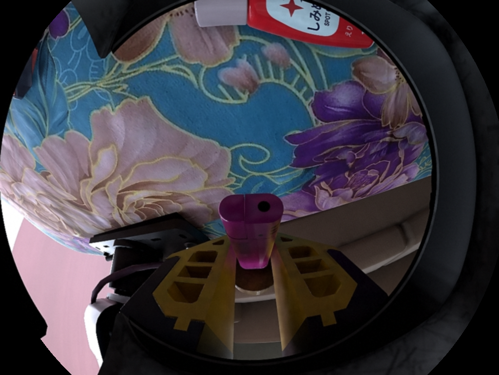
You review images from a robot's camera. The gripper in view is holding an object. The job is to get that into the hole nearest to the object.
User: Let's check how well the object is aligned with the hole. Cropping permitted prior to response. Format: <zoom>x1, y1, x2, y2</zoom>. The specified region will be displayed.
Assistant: <zoom>200, 180, 300, 280</zoom>
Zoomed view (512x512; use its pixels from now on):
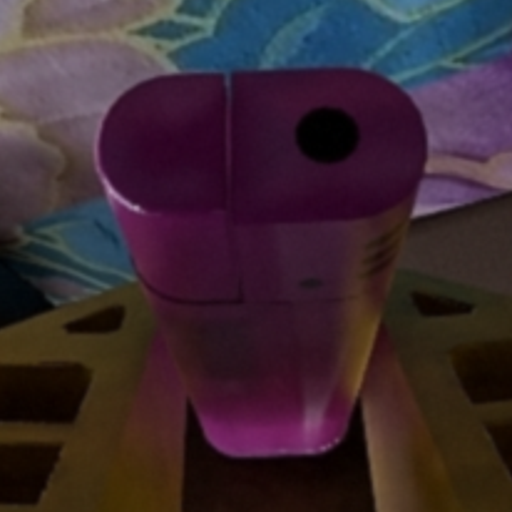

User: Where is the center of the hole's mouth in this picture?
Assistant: (275, 423)

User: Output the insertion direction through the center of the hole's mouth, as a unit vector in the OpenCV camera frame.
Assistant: [0.03, 0.63, 0.78]

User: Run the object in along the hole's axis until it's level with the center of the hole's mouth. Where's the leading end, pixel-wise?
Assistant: (275, 426)

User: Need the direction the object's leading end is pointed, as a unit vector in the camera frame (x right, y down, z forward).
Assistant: [0.03, 0.58, 0.81]

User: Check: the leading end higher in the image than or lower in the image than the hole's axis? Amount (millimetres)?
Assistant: 0 mm

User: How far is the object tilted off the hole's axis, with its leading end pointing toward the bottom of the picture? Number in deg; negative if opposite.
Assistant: -3

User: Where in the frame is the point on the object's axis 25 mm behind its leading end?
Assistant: (272, 376)

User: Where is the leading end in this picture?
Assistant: (275, 420)

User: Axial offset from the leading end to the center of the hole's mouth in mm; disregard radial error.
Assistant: Unclear from nearly end-on: about 0 to 8 mm. A look from the side would settle it.
